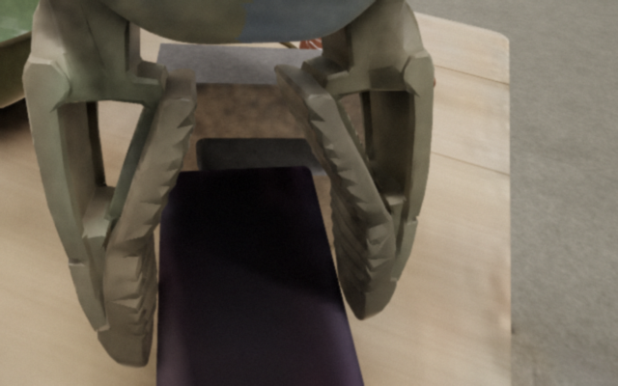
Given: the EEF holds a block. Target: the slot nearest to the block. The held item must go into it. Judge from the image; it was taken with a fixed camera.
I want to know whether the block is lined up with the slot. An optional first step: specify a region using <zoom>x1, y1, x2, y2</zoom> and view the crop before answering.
<zoom>80, 6, 460, 386</zoom>
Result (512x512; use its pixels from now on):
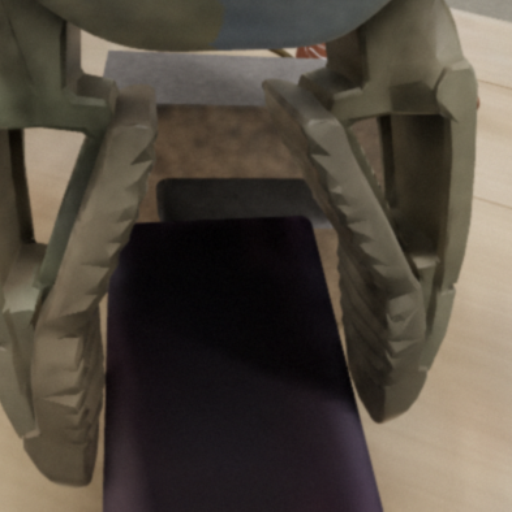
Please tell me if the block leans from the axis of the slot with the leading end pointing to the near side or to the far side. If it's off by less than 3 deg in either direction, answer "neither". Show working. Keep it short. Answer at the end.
If it were straight, the block would be seen about 42° from end-on
It's seen about 51° from end-on
Its back end leans 51 - 42 = 9° to the far side, so its leading end points to the near side
So: Near side
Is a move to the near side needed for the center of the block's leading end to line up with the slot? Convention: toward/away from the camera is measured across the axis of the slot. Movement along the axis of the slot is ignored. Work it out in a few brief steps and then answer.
Leading end at (213,236), slot at (253,205)
Gap along the axis ≈ 12.4 mm
Pushed straight in, it lands at (211,211)
Its miss has a component of 3.2 px to the far side
Scale that way ≈ 2.28 px/mm
Offset = 3.2 / 2.28 = 1.4 mm
So: Yes
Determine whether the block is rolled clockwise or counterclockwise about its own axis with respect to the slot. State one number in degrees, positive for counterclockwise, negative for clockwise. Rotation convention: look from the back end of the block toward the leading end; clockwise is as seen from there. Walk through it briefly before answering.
Across its leading end, its midline runs from (114,241) to (304,231)
Matched to the slot, that would run from (114,241) to (304,231)
So it's rolled about 0°
So: 0
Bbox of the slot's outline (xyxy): [154, 178, 349, 231]
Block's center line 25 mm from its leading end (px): (220,300)
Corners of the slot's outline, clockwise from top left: (154,178), (349,178), (339,228), (159,231)
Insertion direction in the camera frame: [-0.15, -0.68, 0.71]
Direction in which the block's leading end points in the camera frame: [-0.18, -0.78, 0.59]
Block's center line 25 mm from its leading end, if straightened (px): (216,292)
